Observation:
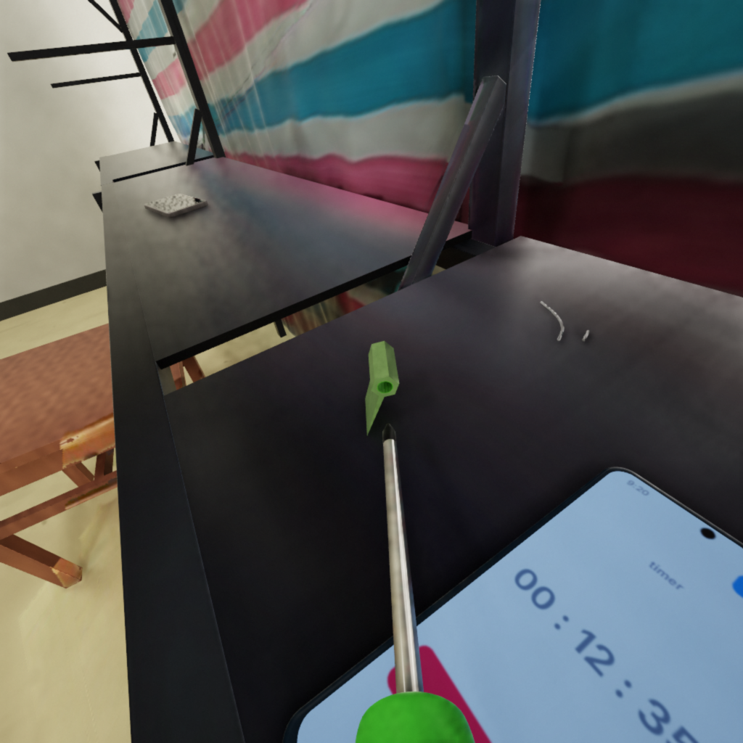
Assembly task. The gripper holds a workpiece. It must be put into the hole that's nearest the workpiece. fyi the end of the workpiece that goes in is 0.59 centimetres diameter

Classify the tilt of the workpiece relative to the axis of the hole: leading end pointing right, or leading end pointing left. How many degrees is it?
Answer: 1° right
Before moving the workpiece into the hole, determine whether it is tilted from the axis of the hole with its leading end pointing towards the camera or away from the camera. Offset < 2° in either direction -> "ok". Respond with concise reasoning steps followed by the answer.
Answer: If it were straight, the workpiece would be seen about 48° from end-on
It's seen about 32° from end-on
Its rear end leans 48 - 32 = 16° towards the camera, so its leading end points away from the camera
=> Away
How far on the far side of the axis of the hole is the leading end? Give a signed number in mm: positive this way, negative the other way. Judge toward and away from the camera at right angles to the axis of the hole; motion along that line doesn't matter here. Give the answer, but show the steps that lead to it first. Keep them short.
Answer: Leading end at (388, 424), hole at (385, 387)
Gap along the axis ≈ 19.8 mm
Pushed straight in, it lands at (384, 395)
Its miss has a component of 8.2 px away from the camera
Scale that way ≈ 1.46 px/mm
Offset = 8.2 / 1.46 = 5.6 mm
=> +5.6
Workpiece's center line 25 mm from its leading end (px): (390, 457)
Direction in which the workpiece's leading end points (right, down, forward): [0.00, -0.41, 0.91]
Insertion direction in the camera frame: [-0.05, -0.63, 0.77]
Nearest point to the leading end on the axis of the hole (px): (388, 416)
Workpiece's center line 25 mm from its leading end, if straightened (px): (393, 469)
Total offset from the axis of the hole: 5.6 mm
